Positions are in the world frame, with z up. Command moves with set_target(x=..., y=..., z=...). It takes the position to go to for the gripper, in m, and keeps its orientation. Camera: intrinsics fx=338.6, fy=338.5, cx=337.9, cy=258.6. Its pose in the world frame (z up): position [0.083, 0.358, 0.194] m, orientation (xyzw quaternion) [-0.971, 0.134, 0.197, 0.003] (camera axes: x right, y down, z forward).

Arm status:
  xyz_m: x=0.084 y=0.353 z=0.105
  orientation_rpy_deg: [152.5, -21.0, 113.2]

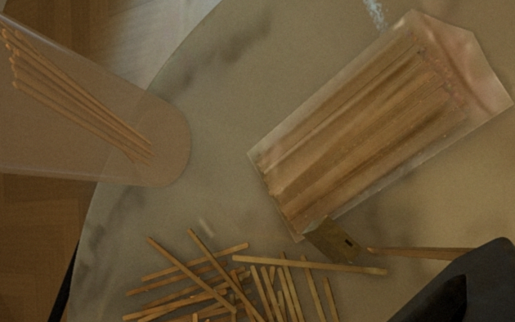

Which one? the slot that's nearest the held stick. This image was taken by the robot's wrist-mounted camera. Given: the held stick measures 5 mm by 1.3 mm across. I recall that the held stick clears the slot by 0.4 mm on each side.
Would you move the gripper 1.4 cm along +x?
set_target(x=0.098, y=0.353, z=0.105)
